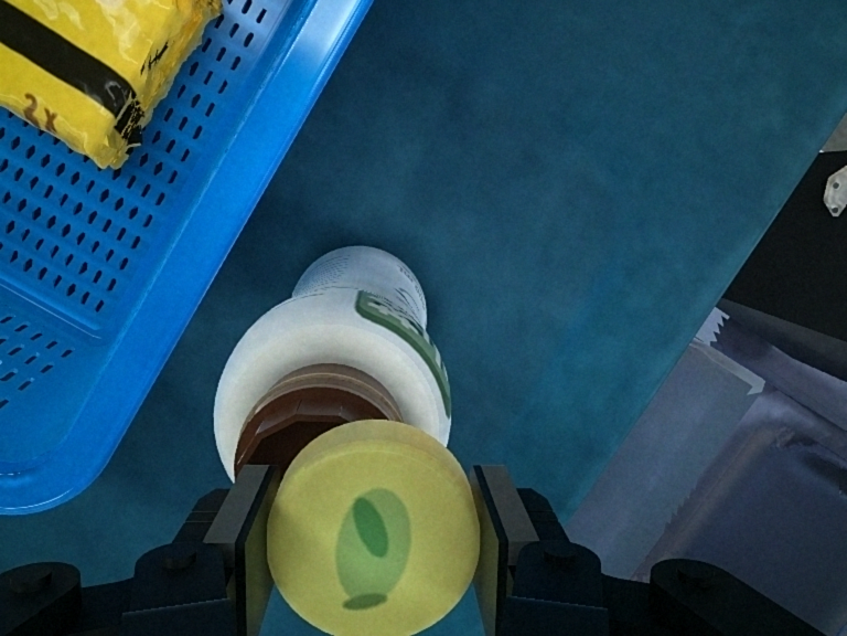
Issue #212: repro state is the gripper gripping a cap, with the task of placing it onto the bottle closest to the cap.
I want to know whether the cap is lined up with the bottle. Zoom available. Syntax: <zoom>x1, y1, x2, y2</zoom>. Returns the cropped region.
<zoom>110, 126, 620, 636</zoom>
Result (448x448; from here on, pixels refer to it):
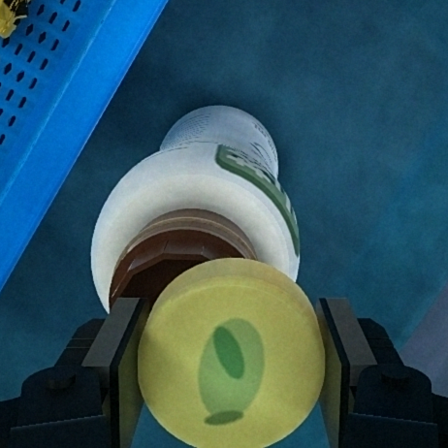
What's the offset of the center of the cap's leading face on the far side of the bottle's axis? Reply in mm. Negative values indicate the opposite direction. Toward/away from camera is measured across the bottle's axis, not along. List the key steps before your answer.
Leading end at (233, 338), bottle at (180, 321)
Gap along the axis ≈ 3.8 mm
Pushed straight on, it lands at (233, 331)
Its miss has a component of 3.2 px away from the camera
Scale that way ≈ 4.0 px/mm
Offset = 3.2 / 4.0 = 0.8 mm
Answer: 0.8
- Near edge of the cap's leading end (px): (245, 256)
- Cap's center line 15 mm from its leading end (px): (231, 369)
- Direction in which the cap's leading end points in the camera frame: [-0.04, -0.17, 0.98]
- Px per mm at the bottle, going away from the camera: 4.0
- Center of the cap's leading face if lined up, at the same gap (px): (178, 328)
